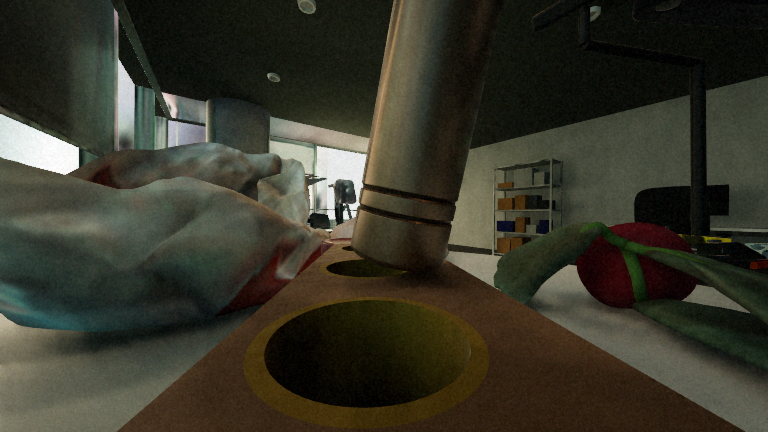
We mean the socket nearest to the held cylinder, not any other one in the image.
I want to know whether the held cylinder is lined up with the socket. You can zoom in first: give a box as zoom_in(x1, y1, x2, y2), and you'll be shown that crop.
zoom_in(190, 10, 590, 410)
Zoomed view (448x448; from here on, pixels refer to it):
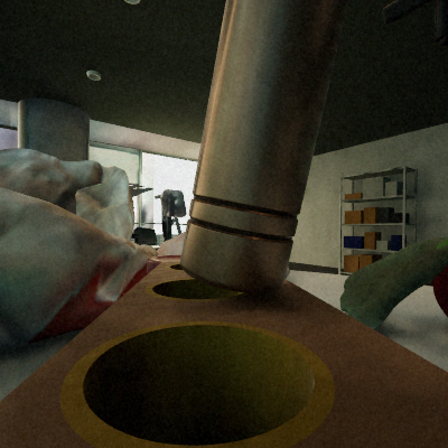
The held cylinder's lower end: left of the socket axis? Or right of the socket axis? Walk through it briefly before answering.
Leading end at [230, 274], socket at [200, 287]
Gap along the axis ≈ 5.4 mm
Pushed straight in, it lands at [230, 296]
Its miss has a component of 30.3 px right
Scale that way ≈ 3.77 px/mm
Offset = 30.3 / 3.77 = 8.0 mm
Answer: Right
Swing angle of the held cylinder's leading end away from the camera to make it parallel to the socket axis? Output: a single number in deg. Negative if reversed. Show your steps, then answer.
If it were straight, the held cylinder would be seen about 81° from end-on
It's seen about 75° from end-on
Its rear end leans 81 - 75 = 6° closer to the camera, so its leading end points farther from the camera
Answer: -6
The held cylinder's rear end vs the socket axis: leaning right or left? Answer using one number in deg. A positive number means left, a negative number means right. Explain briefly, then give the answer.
Leading end at [230, 274]
50 mm back along its center line: [273, 61]
If it were straight, that would be at [233, 71]
The difference has a component of 37.2 px right
At about 4.25 px/mm, that's 37.2 / 4.25 = 8.8 mm
Its rear end leans asin(8.8 / 50) = 10° that way, so its leading end points left
Answer: -10
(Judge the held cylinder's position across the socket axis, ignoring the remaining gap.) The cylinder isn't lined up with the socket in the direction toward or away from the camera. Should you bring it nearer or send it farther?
Farther
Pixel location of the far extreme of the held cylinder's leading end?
[229, 262]
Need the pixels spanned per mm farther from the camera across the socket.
0.8
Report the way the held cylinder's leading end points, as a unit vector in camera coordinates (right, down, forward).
[-0.19, 0.97, 0.12]
